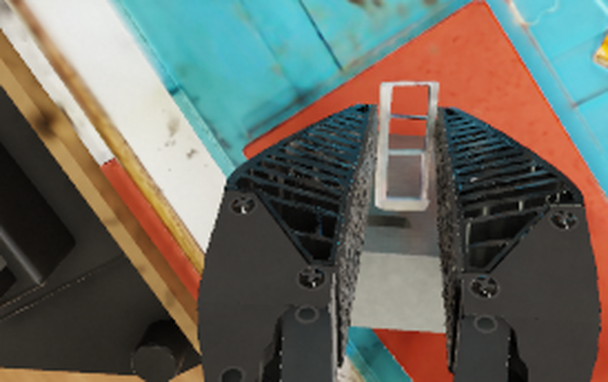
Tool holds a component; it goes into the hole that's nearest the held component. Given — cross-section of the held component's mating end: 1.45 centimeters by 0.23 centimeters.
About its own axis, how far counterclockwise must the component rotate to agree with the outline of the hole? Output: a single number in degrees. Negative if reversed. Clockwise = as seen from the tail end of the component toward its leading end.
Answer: -3
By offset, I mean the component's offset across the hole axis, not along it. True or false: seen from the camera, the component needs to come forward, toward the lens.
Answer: False
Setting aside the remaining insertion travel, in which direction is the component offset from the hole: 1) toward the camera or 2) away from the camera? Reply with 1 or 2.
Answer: 1
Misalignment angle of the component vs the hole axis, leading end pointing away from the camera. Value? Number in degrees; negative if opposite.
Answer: 4
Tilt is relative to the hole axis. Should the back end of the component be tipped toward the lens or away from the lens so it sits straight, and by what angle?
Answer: Away from the lens, 4°
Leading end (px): (400, 208)
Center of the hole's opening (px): (377, 220)
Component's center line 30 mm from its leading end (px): (408, 105)
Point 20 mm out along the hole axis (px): (382, 154)
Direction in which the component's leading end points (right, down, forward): [-0.04, 0.91, 0.41]
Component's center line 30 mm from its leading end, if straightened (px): (410, 102)
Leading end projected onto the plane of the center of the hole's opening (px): (398, 232)
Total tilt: 4°
